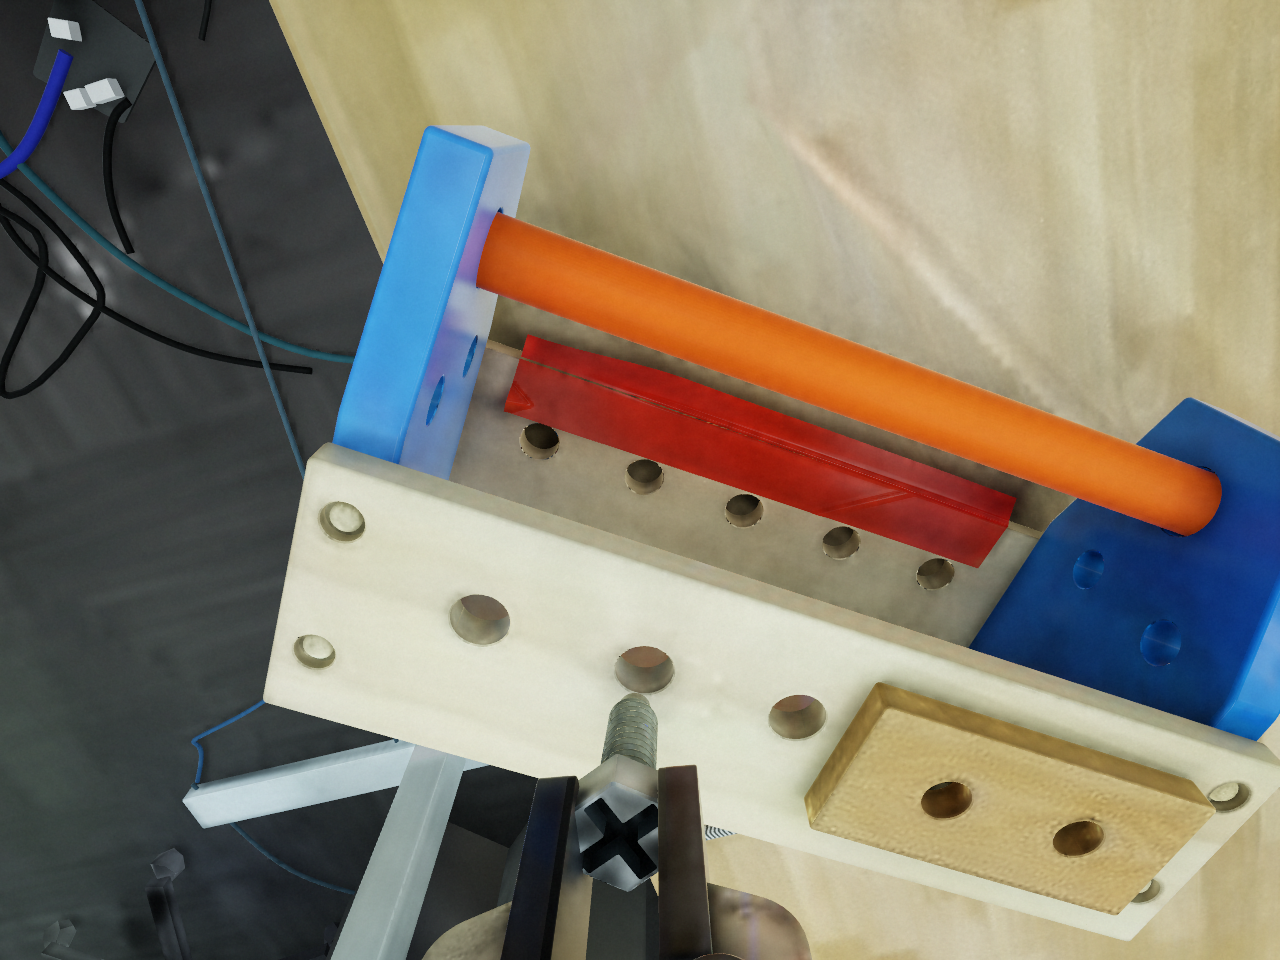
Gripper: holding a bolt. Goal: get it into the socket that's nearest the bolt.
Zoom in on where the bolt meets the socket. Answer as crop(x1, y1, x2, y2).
crop(430, 620, 770, 960)
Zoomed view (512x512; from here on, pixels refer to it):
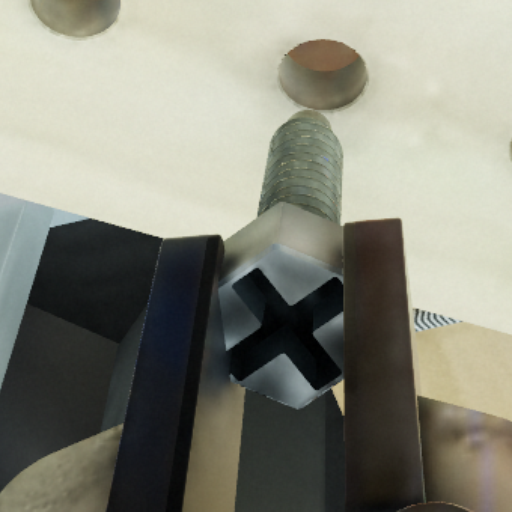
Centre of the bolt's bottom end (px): [308, 130]
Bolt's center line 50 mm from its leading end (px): [287, 322]
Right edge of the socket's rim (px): [367, 78]
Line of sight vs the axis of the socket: 39°
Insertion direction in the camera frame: [0.02, -0.42, 0.91]
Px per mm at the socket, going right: 6.3
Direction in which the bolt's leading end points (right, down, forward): [0.04, -0.13, 0.99]
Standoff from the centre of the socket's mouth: 8 mm
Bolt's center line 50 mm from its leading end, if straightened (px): [296, 432]
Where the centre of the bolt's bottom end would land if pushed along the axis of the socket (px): [309, 98]

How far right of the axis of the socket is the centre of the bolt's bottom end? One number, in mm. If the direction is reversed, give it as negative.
-2

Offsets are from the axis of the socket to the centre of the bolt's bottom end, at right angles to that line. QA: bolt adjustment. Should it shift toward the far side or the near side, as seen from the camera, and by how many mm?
Near side, 4 mm

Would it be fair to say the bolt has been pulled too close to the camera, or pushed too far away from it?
pushed

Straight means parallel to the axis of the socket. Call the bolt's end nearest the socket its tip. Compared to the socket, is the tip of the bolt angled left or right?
Right.

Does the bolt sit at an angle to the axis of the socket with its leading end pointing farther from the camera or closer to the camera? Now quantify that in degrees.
Farther, 17°

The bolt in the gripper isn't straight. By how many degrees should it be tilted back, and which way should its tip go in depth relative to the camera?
17°, tip toward the camera
